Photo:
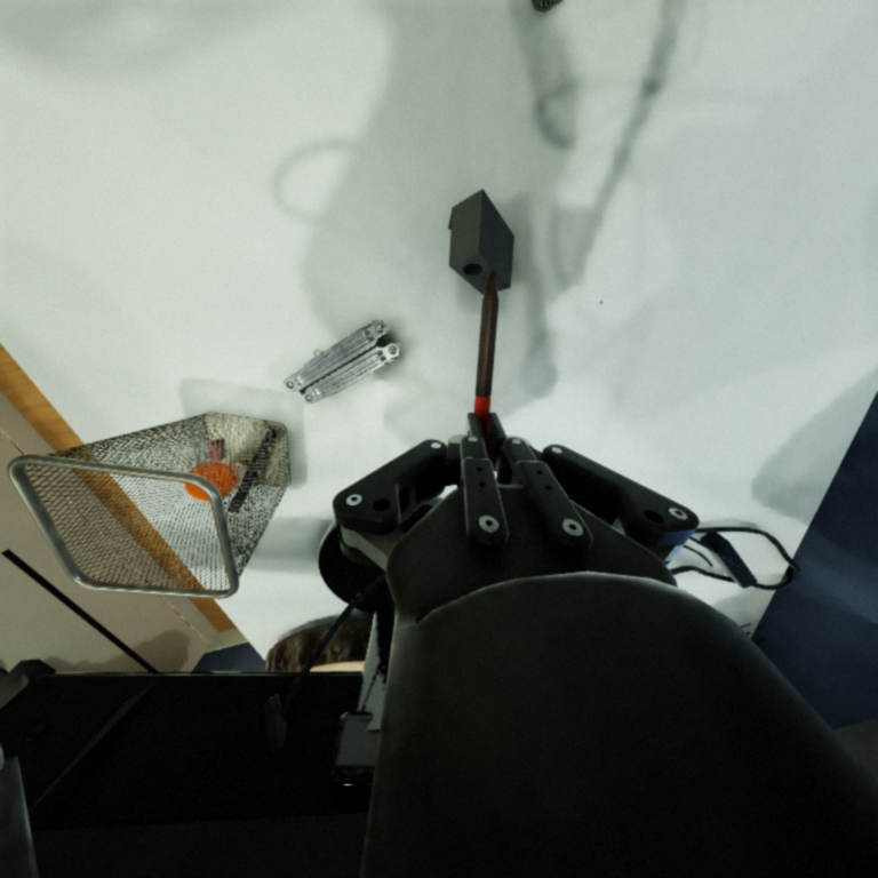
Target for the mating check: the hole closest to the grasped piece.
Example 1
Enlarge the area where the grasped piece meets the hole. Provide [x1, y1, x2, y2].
[430, 220, 550, 340]
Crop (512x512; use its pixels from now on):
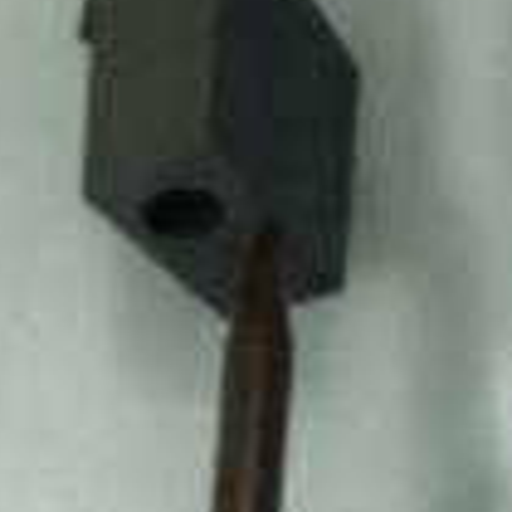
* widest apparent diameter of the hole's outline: 83 px
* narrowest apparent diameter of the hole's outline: 50 px
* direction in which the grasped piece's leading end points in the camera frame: [0.05, -0.98, -0.18]
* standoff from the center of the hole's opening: 1 mm
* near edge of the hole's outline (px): (183, 188)
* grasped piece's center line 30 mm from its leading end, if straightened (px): (253, 437)
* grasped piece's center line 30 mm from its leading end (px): (250, 445)
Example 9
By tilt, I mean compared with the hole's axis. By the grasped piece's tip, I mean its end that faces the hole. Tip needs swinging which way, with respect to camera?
Away from the camera.
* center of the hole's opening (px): (183, 214)
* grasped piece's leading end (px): (268, 218)
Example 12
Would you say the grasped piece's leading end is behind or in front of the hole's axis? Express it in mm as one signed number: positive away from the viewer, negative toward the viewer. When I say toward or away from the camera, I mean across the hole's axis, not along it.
0
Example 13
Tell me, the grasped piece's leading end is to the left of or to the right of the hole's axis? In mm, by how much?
right, 12 mm
